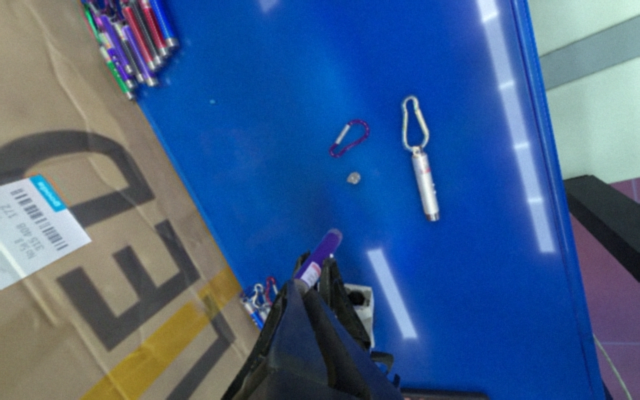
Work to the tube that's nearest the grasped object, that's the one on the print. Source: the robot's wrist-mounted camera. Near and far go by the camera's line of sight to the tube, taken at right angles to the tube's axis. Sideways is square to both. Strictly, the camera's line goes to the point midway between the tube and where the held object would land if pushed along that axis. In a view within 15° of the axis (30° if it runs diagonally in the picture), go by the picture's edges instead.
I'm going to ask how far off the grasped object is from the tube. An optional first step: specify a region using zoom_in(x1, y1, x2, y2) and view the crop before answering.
zoom_in(260, 230, 360, 330)
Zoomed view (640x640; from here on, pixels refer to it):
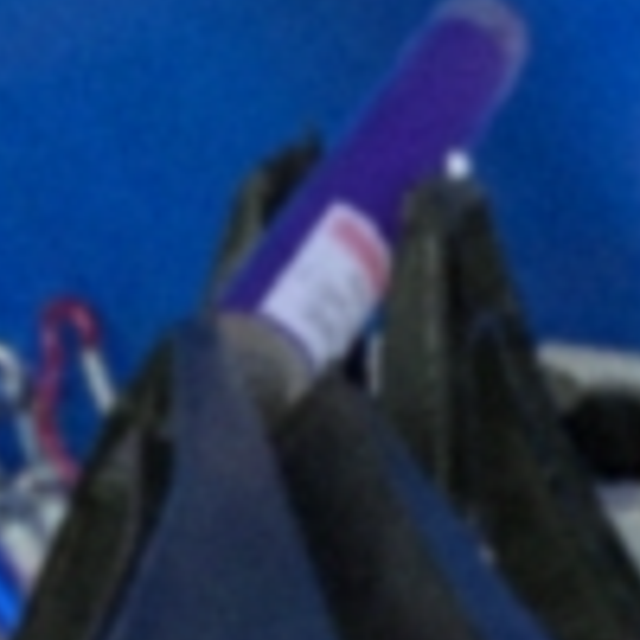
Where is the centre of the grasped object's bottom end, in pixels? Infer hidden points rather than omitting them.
(239, 383)
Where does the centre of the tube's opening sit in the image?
(252, 366)
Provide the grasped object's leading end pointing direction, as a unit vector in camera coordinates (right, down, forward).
[-0.05, -0.44, 0.90]
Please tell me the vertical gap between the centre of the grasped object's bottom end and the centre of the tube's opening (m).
0.002 m
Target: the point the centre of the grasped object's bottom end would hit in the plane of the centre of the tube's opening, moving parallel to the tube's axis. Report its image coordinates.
(251, 366)
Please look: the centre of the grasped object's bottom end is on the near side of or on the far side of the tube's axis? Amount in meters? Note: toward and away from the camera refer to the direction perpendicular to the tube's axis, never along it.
0.000 m
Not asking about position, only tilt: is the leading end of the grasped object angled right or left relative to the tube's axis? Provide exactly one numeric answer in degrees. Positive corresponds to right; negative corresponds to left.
-23.1
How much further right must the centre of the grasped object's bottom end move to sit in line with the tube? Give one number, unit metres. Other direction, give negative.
0.000
